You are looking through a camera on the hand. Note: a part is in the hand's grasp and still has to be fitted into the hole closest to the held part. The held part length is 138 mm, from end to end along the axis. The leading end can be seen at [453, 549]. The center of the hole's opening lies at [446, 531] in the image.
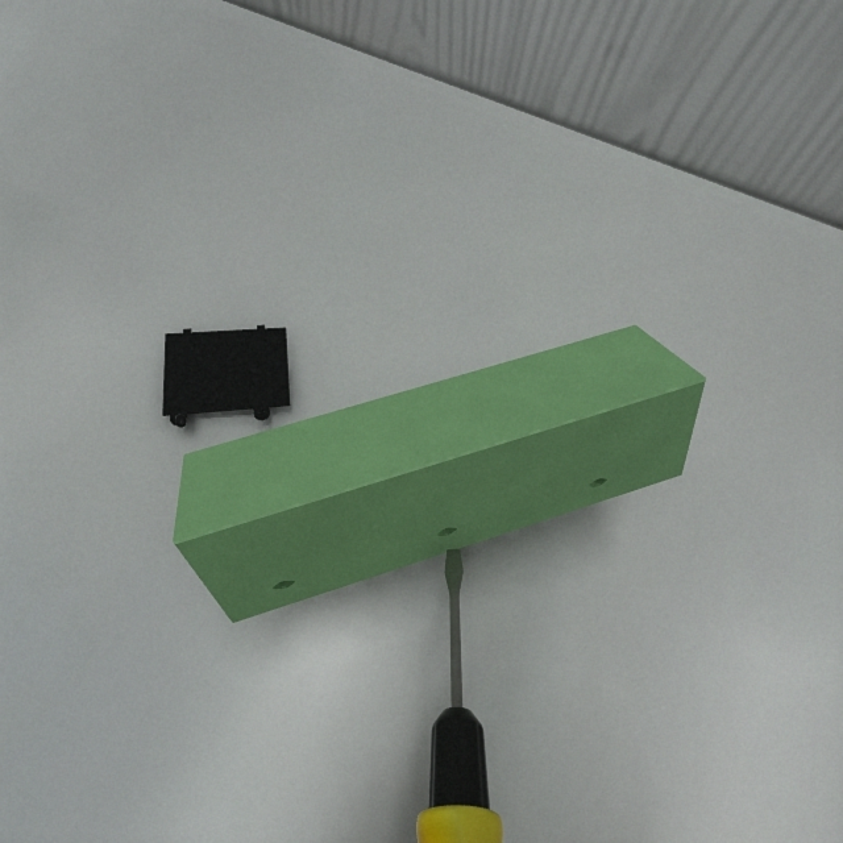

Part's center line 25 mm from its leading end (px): [455, 627]
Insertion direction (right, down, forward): [-0.27, -0.59, 0.76]
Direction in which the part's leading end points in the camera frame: [0.03, -0.64, 0.77]
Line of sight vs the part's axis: 54°
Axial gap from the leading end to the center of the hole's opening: 6.6 mm
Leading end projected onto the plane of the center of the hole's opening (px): [446, 532]
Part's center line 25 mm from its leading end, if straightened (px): [483, 622]

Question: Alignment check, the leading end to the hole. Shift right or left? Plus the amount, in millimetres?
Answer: 0.2 mm right

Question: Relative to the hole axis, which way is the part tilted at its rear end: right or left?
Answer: Left
